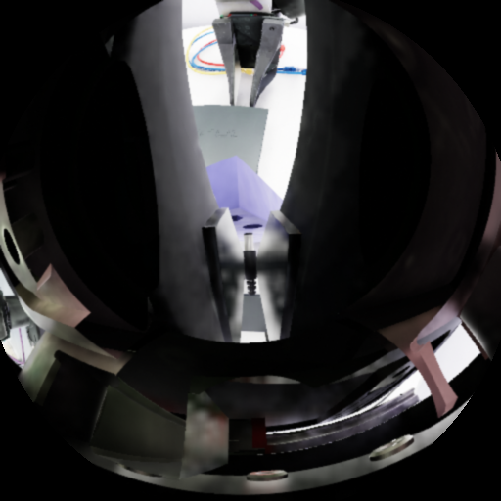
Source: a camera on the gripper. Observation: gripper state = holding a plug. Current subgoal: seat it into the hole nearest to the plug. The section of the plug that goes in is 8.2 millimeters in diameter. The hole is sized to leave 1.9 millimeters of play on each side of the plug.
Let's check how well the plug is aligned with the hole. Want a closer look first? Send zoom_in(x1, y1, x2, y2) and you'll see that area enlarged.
zoom_in(190, 210, 290, 310)
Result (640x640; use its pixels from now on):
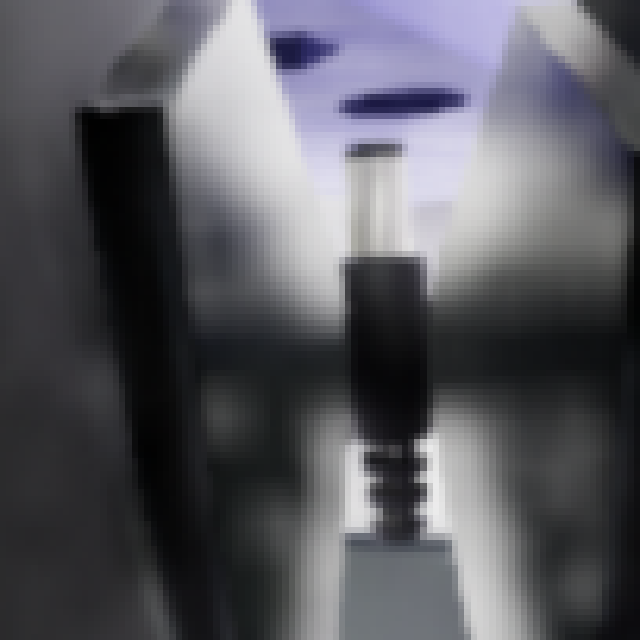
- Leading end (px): (374, 145)
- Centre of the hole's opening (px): (403, 104)
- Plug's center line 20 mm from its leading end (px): (388, 365)
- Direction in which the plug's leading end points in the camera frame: [-0.06, -1.00, -0.02]
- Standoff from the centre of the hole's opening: 3.5 mm
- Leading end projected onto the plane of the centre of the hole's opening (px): (371, 108)
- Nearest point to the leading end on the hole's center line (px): (405, 142)
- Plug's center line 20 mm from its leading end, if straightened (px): (390, 367)
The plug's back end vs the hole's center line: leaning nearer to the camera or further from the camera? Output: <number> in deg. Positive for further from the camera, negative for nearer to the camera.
+6
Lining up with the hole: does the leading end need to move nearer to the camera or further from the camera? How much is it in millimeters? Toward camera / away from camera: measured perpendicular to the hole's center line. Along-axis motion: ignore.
Can't tell exactly from this view: somewhere between 10.0 mm nearer and 2.0 mm further. A closer look or another angle would help.
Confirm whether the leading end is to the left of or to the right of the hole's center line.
Left
